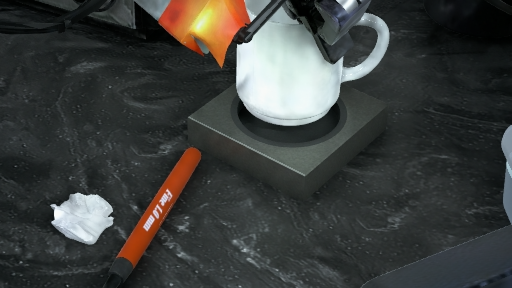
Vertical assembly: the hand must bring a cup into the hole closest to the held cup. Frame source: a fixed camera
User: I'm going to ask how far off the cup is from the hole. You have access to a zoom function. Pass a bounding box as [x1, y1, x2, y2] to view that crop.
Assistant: [180, 0, 380, 200]
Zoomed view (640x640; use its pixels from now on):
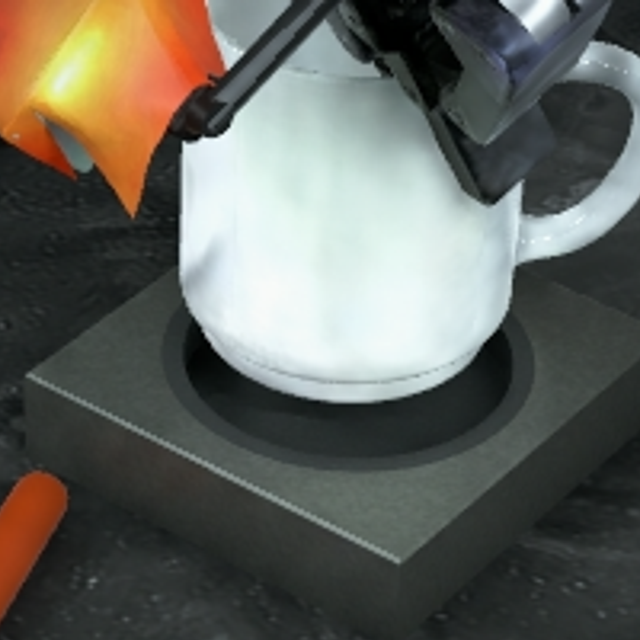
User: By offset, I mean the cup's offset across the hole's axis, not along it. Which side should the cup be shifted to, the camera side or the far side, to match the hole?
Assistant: The camera side, 9.6 mm.
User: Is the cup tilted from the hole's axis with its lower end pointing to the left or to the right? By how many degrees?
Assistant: Left, 0.2 degrees
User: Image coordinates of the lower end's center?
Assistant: (343, 320)
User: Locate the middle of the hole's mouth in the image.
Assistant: (348, 355)
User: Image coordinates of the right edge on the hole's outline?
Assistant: (513, 365)
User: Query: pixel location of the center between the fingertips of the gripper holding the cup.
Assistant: (490, 154)
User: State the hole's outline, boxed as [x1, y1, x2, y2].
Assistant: [183, 260, 513, 457]
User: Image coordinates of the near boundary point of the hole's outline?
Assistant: (342, 457)
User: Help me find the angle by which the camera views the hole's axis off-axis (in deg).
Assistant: 53.4 degrees
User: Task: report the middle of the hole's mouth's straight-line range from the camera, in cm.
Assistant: 82.6 cm
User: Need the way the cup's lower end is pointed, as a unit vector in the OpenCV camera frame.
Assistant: [-0.03, 0.79, 0.62]
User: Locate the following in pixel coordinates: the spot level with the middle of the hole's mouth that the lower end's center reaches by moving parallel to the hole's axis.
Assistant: (342, 330)
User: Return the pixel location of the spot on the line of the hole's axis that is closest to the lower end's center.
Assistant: (348, 345)
